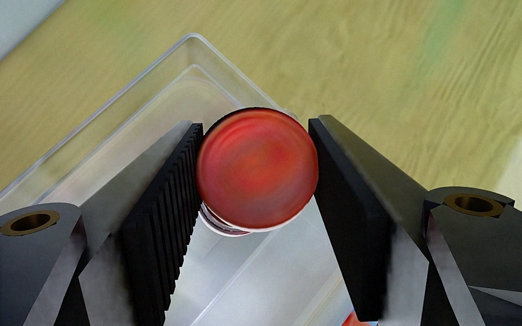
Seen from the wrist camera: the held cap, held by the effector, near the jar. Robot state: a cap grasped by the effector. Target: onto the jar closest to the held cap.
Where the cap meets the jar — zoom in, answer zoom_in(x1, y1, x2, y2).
zoom_in(190, 90, 360, 260)
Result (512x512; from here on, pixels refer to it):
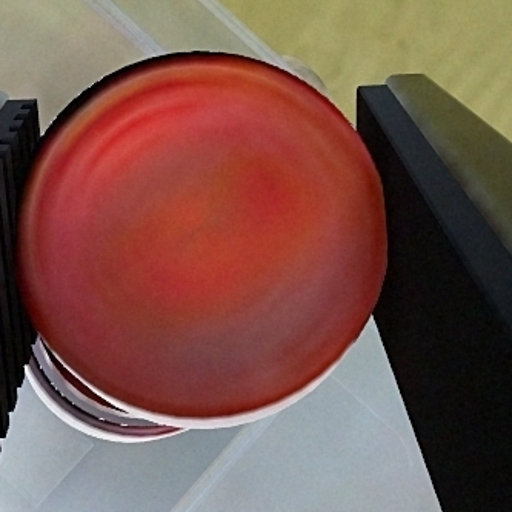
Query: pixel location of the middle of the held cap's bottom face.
(202, 253)
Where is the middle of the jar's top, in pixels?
(149, 298)
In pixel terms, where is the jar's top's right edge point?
(263, 301)
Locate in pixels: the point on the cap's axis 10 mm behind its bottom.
(199, 230)
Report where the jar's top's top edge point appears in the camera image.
(151, 186)
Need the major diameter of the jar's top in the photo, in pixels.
231
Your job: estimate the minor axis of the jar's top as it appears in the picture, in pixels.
224
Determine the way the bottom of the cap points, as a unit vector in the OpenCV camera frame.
[0.01, 0.23, 0.97]
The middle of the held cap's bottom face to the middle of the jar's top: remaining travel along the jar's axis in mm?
Unclear from nearly end-on: roughly 21 to 36 mm. A side view would help.
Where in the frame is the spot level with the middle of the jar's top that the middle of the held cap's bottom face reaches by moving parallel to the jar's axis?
(170, 296)
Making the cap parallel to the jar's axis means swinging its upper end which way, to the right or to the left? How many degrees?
10° right
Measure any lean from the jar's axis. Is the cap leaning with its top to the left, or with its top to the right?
Top to the left
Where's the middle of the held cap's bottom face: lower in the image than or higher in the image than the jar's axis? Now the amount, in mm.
0.3 mm higher
